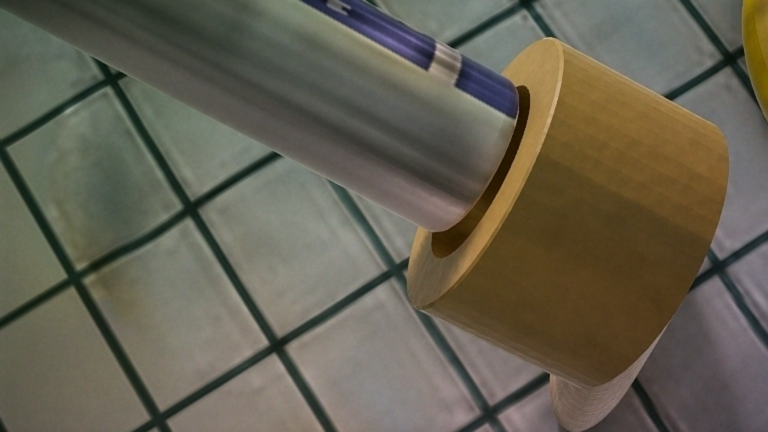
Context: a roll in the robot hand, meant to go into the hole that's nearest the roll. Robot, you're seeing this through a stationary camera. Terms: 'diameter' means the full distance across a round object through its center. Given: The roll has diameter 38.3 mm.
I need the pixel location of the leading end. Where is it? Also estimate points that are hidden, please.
(480, 161)

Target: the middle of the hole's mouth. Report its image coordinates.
(479, 171)

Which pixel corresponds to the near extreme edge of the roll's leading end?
(499, 171)

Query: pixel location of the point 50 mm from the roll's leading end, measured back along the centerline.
(282, 56)

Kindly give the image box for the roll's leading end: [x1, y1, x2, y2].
[438, 89, 524, 234]

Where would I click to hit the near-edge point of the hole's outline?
(502, 183)

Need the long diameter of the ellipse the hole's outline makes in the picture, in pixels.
193 px

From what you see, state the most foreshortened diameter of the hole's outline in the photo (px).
50 px

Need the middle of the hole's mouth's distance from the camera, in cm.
32.0 cm

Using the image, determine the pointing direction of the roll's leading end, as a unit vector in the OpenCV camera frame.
[0.87, 0.45, 0.21]

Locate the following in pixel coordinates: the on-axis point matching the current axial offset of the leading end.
(475, 169)

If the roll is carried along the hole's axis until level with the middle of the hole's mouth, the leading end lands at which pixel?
(483, 163)

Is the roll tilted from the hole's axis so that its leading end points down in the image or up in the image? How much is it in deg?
down, 1°

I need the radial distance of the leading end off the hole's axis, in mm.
2 mm

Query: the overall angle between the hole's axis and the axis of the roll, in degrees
1°
